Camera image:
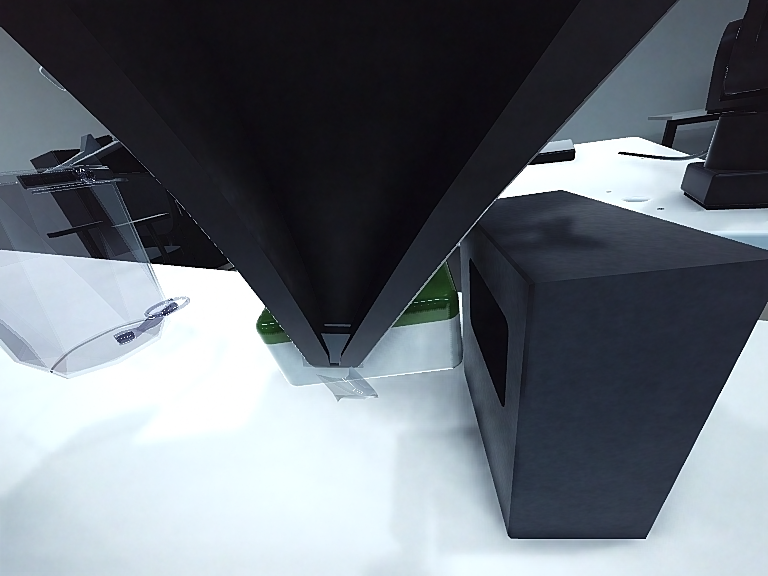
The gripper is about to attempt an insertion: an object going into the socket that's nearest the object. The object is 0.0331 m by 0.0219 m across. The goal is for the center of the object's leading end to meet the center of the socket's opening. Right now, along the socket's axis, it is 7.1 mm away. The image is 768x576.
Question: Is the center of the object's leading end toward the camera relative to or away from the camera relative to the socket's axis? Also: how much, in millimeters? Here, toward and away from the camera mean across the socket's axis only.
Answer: Away, 1.1 mm

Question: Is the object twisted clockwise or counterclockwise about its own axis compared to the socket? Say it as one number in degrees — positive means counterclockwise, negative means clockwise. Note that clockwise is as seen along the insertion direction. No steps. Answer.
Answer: -7.9

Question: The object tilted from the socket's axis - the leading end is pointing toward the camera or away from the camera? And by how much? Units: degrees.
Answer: Toward, 0.9°

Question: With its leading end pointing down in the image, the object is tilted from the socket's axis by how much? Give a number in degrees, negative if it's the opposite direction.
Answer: -2.8

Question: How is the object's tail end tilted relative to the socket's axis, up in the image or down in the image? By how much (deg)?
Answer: Down, 2.8°

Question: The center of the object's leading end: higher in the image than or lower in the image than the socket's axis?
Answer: Higher

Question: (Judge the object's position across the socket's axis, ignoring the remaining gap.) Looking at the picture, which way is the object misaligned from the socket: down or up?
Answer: Up

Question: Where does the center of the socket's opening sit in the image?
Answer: (484, 323)

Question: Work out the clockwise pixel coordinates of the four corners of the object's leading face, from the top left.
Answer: (437, 228), (460, 296), (465, 369), (444, 289)

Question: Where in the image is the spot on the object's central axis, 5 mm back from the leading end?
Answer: (430, 295)

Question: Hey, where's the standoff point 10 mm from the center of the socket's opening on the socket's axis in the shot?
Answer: (443, 326)

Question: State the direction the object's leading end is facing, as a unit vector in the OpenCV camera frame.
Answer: [0.98, -0.16, -0.13]

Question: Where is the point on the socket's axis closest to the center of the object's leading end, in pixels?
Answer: (454, 325)

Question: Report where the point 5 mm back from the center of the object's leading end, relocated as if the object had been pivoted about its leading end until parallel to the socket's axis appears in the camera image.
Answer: (430, 294)

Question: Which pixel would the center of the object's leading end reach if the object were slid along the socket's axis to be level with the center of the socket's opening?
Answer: (478, 289)
